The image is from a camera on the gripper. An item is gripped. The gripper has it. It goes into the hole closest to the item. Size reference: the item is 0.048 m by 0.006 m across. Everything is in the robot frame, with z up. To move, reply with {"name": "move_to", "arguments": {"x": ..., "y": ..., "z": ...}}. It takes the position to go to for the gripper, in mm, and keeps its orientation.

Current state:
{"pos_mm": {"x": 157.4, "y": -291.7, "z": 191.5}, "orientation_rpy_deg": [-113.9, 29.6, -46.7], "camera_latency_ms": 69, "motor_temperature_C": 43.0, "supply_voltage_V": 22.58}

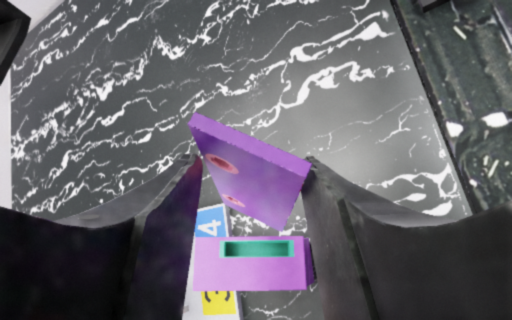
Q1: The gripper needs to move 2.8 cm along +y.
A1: {"name": "move_to", "arguments": {"x": 157.4, "y": -263.7, "z": 191.5}}
